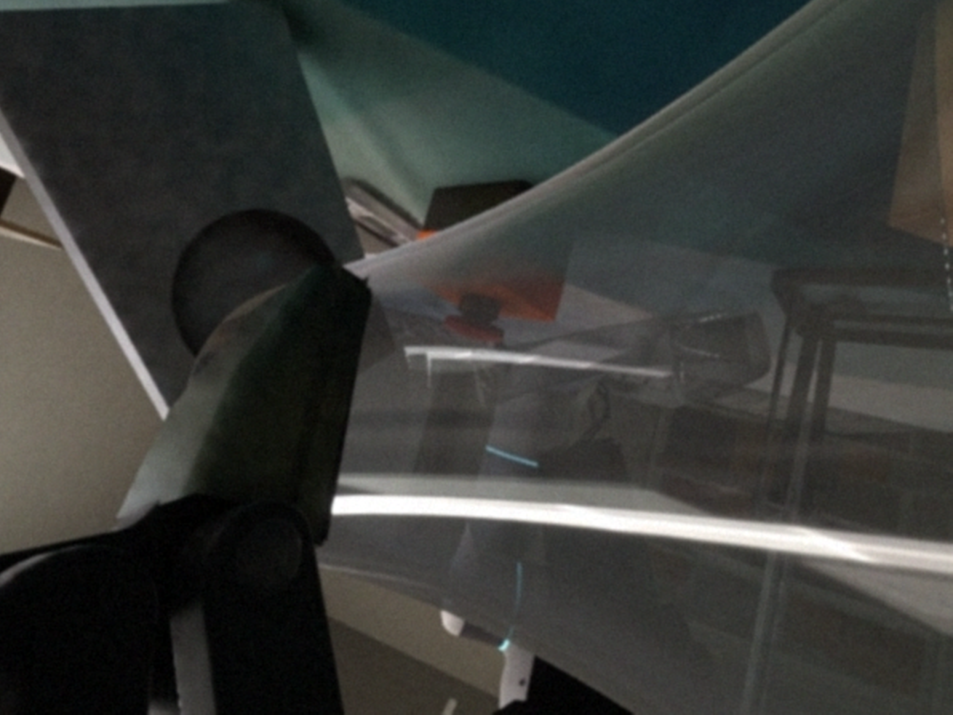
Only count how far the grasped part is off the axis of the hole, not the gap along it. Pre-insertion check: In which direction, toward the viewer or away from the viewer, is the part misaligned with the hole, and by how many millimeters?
Toward the viewer, 9.1 mm
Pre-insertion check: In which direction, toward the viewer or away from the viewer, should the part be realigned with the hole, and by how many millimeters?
Away from the viewer, 9.1 mm
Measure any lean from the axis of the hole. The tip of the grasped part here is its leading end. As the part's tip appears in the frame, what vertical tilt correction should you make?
Tip tilted up
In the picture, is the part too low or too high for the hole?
It's too low in the picture.
